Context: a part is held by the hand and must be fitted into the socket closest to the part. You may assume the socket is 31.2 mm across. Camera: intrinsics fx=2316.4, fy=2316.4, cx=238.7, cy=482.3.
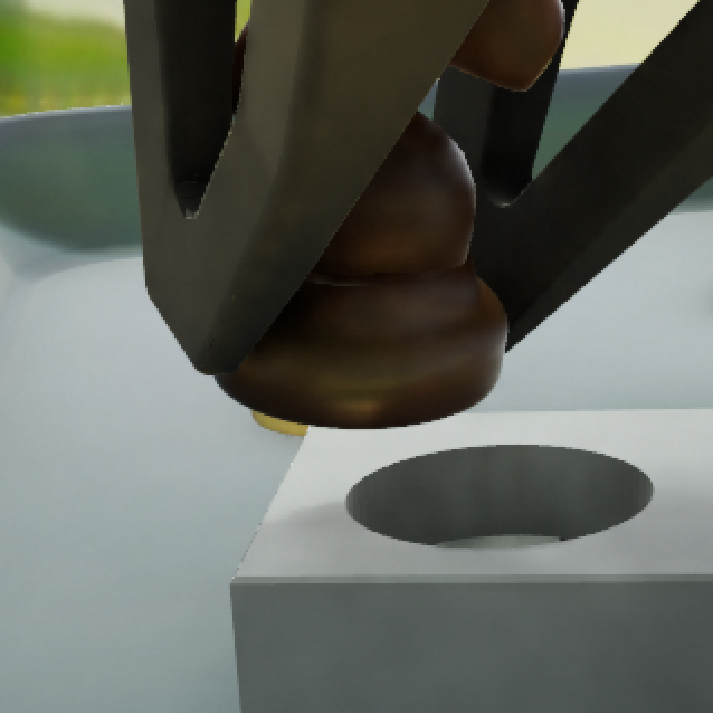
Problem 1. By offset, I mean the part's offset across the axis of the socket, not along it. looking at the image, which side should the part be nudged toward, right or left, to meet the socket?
right

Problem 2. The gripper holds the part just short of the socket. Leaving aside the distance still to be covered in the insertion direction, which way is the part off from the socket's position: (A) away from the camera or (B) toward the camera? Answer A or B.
B

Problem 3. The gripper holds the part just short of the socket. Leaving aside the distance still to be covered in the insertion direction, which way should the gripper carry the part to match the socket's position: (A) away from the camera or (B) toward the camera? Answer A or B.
A

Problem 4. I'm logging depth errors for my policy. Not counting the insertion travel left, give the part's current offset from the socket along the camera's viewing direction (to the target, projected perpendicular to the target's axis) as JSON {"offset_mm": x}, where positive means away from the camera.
{"offset_mm": -8.5}

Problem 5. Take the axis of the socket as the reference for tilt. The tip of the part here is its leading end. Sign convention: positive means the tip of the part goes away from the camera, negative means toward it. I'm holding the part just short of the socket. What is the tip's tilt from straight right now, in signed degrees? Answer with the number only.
7

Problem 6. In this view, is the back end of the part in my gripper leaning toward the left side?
No

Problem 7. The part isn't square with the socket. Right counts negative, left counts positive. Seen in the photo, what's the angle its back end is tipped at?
-5°
